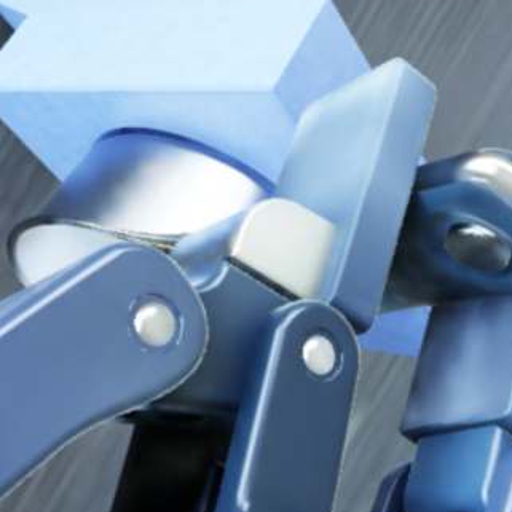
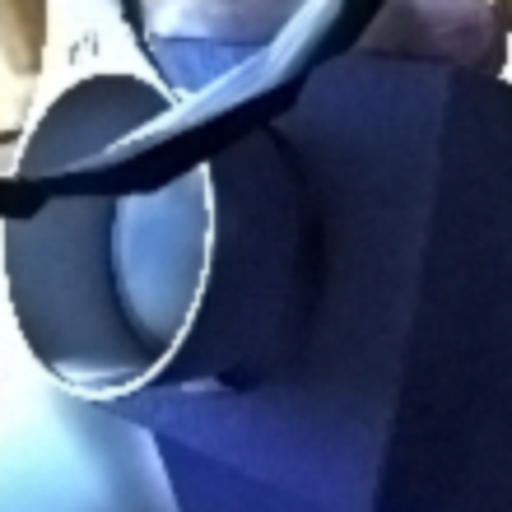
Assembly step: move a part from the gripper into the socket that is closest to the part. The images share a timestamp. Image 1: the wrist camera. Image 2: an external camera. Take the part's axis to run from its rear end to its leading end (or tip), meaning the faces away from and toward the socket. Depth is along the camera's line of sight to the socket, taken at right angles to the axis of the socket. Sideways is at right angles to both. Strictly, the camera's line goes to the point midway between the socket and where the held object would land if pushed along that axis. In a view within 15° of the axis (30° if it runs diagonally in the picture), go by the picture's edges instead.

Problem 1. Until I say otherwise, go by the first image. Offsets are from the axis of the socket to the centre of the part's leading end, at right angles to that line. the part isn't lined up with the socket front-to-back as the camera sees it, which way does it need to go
back, away from the camera
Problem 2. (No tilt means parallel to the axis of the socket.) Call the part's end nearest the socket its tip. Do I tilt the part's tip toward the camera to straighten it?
Yes.
